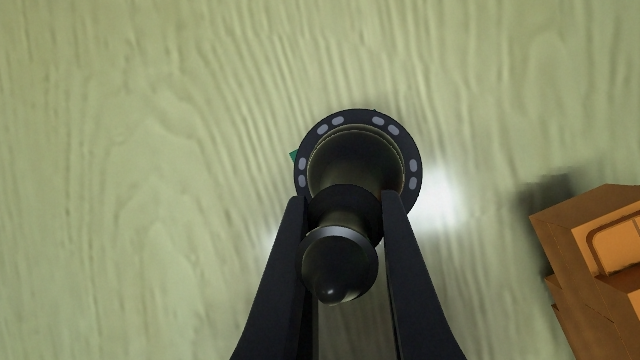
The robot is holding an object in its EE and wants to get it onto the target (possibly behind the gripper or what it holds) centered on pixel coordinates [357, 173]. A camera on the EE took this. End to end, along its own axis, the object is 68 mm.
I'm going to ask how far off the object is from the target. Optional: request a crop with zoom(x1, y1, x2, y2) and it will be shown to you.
zoom(190, 0, 540, 350)
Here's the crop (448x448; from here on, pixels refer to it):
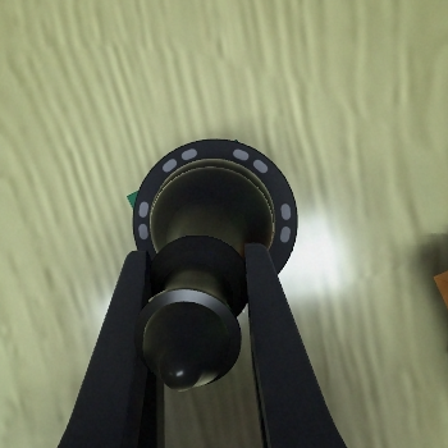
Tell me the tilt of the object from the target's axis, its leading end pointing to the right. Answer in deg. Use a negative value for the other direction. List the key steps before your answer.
Leading end at [212, 218]
50 mm back along its center line: [192, 314]
If it were straight, that would be at [204, 222]
The difference has a component of 12.9 px to the left
At about 6.8 px/mm, that's 12.9 / 6.8 = 1.9 mm
Its rear end leans asin(1.9 / 50) = 2° that way, so its leading end points to the right
So: 2
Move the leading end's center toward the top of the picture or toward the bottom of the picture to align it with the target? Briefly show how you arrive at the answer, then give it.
Leading end at [212, 218], target at [214, 221]
Gap along the axis ≈ 7.1 mm
Pushed straight on, it lands at [213, 217]
Its miss has a component of 3.8 px toward the top of the picture
Scale that way ≈ 4.16 px/mm
Offset = 3.8 / 4.16 = 0.9 mm
So: down
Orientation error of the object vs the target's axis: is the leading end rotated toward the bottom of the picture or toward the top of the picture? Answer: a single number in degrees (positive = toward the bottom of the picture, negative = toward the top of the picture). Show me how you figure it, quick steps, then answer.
Leading end at [212, 218]
50 mm back along its center line: [192, 314]
If it were straight, that would be at [204, 222]
The difference has a component of 93.0 px toward the bottom of the picture
At about 6.78 px/mm, that's 93.0 / 6.78 = 13.7 mm
Its rear end leans asin(13.7 / 50) = 16° that way, so its leading end points toward the top of the picture
So: -16
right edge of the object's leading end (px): [274, 218]
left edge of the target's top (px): [131, 221]
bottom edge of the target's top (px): [213, 304]
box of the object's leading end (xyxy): [152, 158, 274, 274]
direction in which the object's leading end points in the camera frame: [0.14, -0.31, 0.94]
